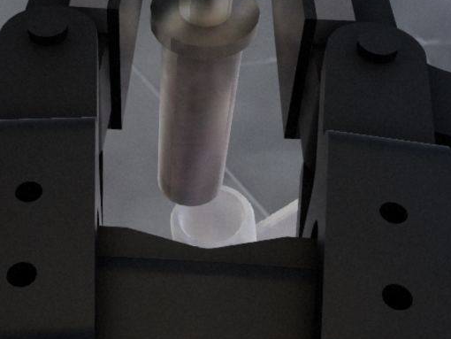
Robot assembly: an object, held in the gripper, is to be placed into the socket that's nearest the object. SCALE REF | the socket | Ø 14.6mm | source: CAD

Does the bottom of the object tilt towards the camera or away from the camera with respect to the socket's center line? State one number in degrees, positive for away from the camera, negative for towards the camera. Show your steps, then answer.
If it were straight, the object would be seen about 40° from end-on
It's seen about 35° from end-on
Its rear end leans 40 - 35 = 5° towards the camera, so its bottom points away from the camera
=> +5

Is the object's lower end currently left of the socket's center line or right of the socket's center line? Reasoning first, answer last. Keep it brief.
Bottom at (189, 185), socket at (211, 215)
Gap along the axis ≈ 12.9 mm
Pushed straight in, it lands at (194, 220)
Its miss has a component of 17.3 px left
Scale that way ≈ 4.21 px/mm
Offset = 17.3 / 4.21 = 4.1 mm
=> left

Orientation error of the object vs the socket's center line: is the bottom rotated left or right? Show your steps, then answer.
Bottom at (189, 185)
50 mm back along its center line: (208, 23)
If it were straight, that would be at (163, 9)
The difference has a component of 42.8 px right
At about 5.58 px/mm, that's 42.8 / 5.58 = 7.7 mm
Its rear end leans asin(7.7 / 50) = 9° that way, so its bottom points left
=> left
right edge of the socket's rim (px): (243, 210)
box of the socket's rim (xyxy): [179, 190, 243, 241]
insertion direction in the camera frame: [0.11, 0.71, 0.70]
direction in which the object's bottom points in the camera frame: [-0.05, 0.65, 0.76]
